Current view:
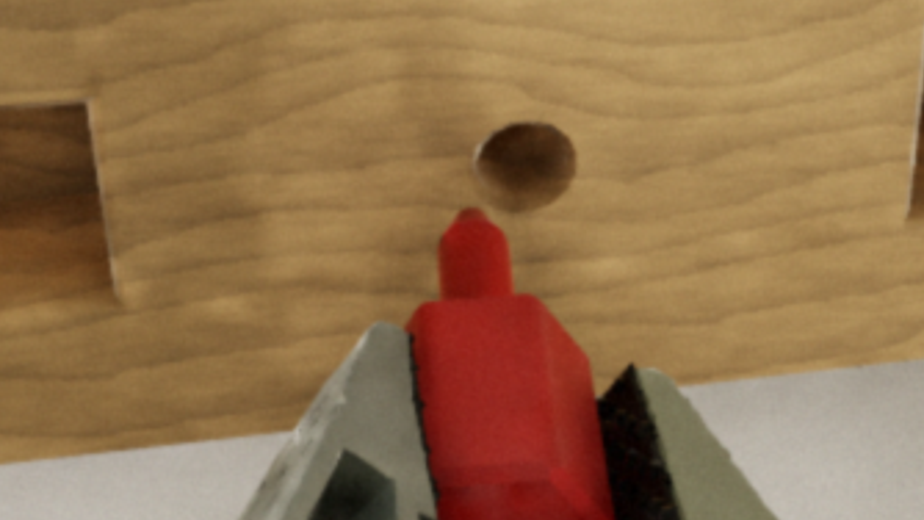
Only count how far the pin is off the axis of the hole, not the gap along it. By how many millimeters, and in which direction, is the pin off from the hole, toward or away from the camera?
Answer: 1.6 mm away from the camera

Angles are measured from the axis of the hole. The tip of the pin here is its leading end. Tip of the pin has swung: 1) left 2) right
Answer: 2

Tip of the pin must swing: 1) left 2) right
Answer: 1

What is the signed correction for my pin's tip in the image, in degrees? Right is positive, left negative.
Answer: -5°

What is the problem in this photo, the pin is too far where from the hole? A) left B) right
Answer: A
